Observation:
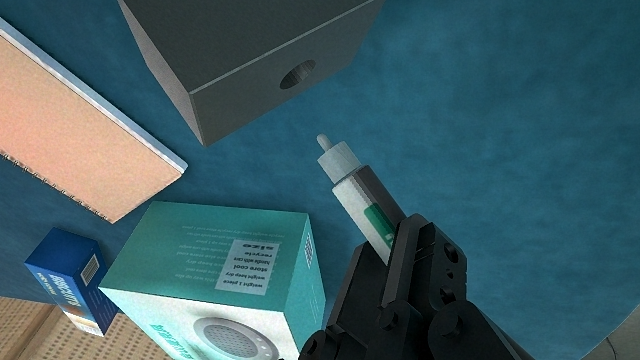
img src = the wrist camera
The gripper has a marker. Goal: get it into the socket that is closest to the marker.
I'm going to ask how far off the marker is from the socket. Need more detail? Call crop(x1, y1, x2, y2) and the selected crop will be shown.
crop(170, 0, 440, 270)
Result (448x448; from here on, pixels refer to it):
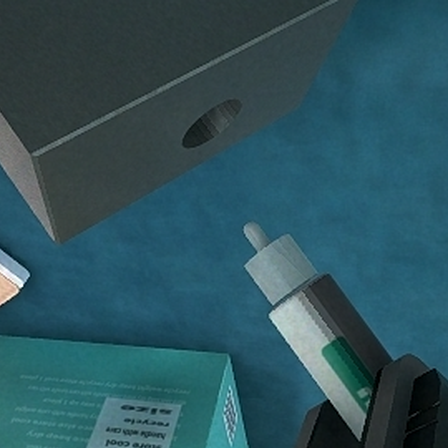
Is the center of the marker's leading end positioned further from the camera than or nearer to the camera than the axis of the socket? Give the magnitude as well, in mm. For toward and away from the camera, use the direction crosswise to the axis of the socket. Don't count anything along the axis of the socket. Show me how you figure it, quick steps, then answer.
Leading end at [246, 223], socket at [212, 124]
Gap along the axis ≈ 25.2 mm
Pushed straight in, it lands at [181, 132]
Its miss has a component of 11.9 px nearer to the camera
Scale that way ≈ 1.5 px/mm
Offset = 11.9 / 1.5 = 7.9 mm
Answer: 7.9 mm nearer
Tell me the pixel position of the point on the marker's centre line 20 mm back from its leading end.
[300, 296]
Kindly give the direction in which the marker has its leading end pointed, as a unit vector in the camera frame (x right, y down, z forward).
[-0.58, -0.81, 0.07]
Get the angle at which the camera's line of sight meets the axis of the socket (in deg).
71
